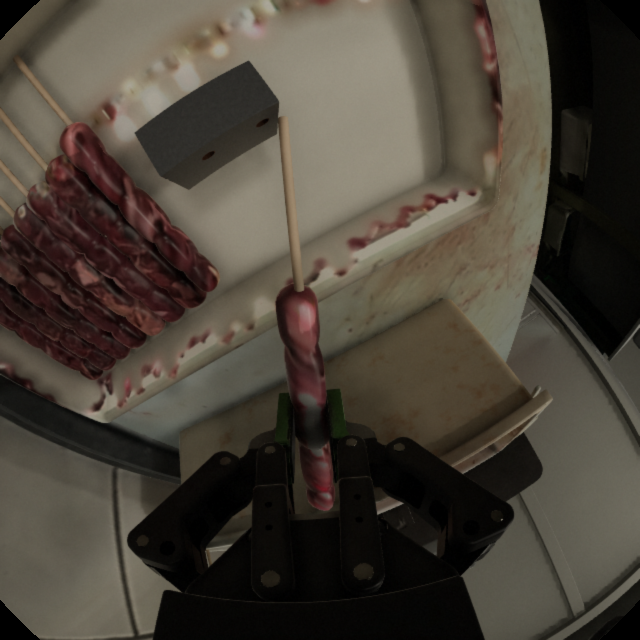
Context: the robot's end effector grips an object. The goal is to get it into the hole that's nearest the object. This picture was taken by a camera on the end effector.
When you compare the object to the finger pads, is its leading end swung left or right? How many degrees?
left, 1 deg
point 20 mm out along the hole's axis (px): [288, 161]
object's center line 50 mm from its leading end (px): [293, 236]
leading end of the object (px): [282, 117]
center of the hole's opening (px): [262, 122]

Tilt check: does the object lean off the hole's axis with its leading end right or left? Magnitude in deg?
right, 26 deg

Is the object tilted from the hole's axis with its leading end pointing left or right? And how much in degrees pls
right, 26 deg
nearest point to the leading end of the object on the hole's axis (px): [265, 127]
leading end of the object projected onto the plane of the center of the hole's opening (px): [279, 112]

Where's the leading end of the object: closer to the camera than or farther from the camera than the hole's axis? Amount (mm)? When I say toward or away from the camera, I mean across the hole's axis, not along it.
farther, 0.7 mm

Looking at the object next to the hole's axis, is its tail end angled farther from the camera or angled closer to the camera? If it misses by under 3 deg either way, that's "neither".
closer

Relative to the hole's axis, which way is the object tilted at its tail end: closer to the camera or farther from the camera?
closer
